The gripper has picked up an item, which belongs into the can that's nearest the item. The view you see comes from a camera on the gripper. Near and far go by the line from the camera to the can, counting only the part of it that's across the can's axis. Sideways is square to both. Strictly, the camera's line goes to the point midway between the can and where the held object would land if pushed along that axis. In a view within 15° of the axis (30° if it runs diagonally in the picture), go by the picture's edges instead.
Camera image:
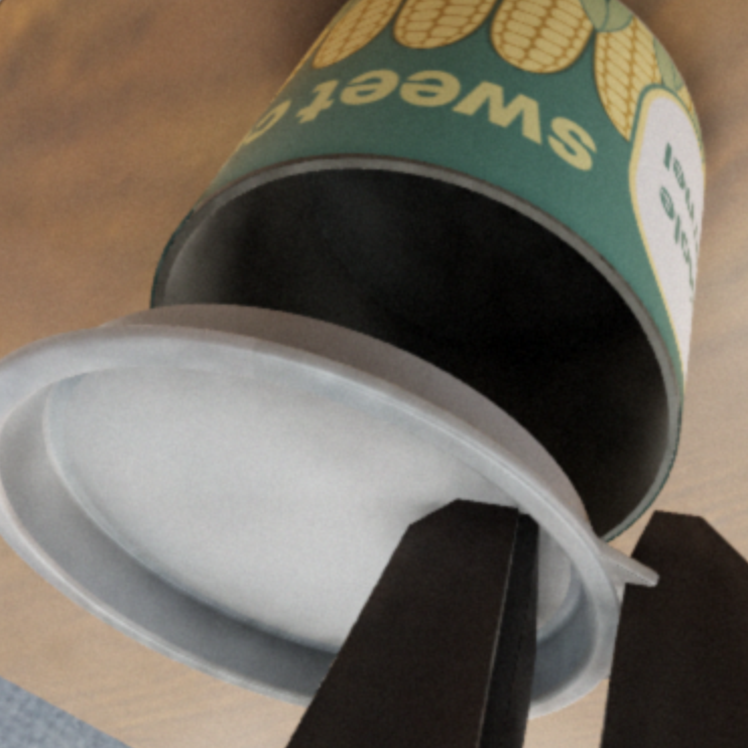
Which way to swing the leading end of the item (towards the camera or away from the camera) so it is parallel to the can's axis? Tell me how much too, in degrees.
away, 4°
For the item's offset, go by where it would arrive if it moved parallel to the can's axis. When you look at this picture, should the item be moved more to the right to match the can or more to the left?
right
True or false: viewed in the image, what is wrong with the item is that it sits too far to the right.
False
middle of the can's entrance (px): (414, 409)
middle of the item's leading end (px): (326, 521)
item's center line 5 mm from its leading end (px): (311, 559)
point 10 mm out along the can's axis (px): (392, 468)
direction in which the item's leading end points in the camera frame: [0.19, -0.81, 0.56]
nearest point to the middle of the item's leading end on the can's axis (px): (367, 535)
